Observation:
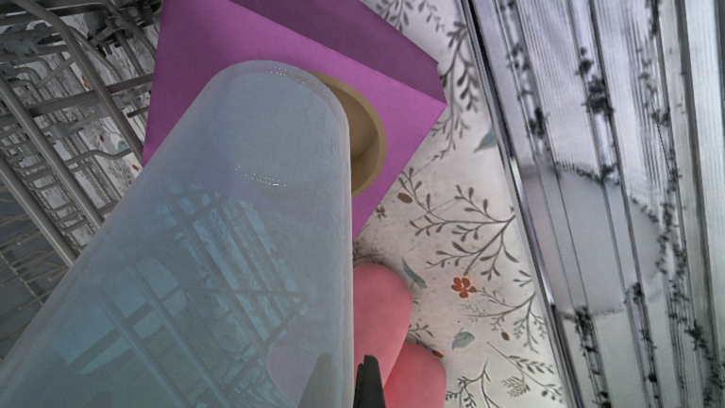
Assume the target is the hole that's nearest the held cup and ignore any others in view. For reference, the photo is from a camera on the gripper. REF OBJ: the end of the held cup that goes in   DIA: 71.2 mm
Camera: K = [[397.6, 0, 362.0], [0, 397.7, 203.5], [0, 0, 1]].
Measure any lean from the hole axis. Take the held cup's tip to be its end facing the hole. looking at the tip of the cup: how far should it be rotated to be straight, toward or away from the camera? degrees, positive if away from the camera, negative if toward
+4.7°
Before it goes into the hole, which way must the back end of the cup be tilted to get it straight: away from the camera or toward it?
The back end must be tilted 4.7° toward the camera.
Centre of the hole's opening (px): (306, 148)
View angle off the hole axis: 35.3°
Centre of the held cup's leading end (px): (276, 128)
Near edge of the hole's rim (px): (325, 82)
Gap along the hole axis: 0.009 m
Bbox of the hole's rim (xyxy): [231, 78, 379, 202]
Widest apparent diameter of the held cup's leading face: 154 px
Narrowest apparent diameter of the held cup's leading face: 117 px
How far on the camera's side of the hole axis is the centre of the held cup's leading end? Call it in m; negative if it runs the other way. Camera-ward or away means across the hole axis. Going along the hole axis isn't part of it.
0.012
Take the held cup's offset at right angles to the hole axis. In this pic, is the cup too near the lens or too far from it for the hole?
Too near
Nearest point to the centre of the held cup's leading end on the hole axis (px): (303, 159)
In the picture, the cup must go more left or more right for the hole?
More right
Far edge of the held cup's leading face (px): (264, 178)
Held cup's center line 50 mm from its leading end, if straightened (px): (251, 202)
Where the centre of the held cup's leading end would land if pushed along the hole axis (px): (279, 117)
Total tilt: 4.7°
